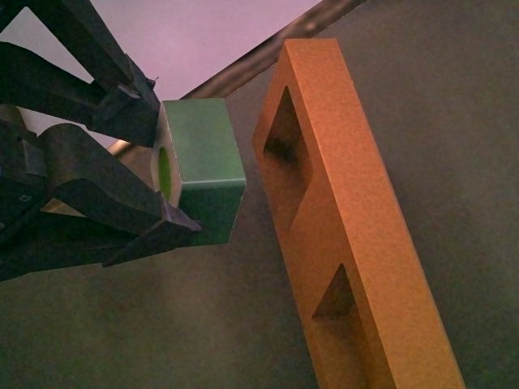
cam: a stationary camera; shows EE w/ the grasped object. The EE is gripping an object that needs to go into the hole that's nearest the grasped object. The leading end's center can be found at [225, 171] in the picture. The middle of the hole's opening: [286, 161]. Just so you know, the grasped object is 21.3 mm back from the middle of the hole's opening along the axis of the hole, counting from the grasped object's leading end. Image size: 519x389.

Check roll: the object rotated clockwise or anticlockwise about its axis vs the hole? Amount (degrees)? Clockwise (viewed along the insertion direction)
0.4° anticlockwise
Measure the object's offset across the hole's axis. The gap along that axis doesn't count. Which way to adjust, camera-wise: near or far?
Near.
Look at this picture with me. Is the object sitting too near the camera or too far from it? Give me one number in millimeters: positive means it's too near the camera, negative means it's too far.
-2.6 mm
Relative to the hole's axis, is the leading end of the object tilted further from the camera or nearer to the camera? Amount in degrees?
0.5° nearer
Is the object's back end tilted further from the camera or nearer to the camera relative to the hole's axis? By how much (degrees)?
0.5° further
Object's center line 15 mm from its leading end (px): [183, 174]
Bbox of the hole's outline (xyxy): [262, 82, 314, 237]
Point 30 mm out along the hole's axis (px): [202, 165]
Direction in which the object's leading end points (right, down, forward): [0.95, -0.07, 0.29]
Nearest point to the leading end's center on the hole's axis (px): [227, 163]
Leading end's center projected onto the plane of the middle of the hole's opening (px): [284, 168]
